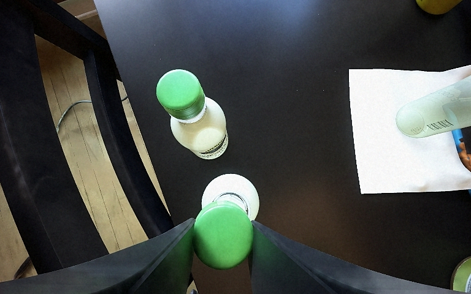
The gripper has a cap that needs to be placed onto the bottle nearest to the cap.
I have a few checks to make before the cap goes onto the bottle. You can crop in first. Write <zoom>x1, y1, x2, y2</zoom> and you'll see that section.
<zoom>150, 180, 250, 280</zoom>
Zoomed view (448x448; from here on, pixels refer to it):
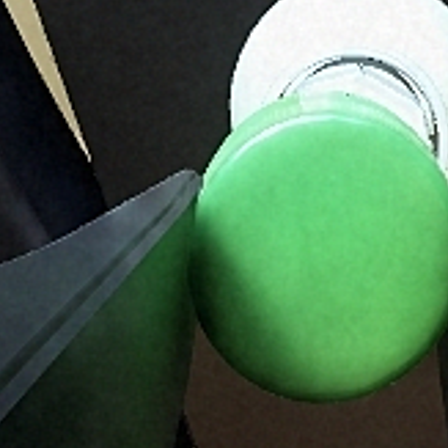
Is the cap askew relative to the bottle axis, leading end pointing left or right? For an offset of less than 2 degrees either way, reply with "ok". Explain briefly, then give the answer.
Leading end at [322, 214]
10 mm back along its center line: [325, 238]
If it were straight, that would be at [317, 237]
The difference has a component of 8.7 px right
At about 10.6 px/mm, that's 8.7 / 10.6 = 0.8 mm
Its back end leans asin(0.8 / 10) = 5° that way, so its leading end points left
Final answer: left
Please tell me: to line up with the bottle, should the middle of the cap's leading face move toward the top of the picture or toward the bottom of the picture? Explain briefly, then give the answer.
Leading end at [322, 214], bottle at [349, 161]
Gap along the axis ≈ 11.1 mm
Pushed straight on, it lands at [327, 194]
Its miss has a component of 33.0 px toward the bottom of the picture
Scale that way ≈ 8.95 px/mm
Offset = 33.0 / 8.95 = 3.7 mm
Final answer: up
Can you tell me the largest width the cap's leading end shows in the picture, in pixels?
257 px
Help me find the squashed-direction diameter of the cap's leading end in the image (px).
243 px
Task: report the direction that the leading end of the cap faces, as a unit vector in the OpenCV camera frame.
[-0.09, 0.15, 0.99]
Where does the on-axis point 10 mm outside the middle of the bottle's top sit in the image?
[346, 176]
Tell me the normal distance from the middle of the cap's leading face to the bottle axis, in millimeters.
4.4 mm
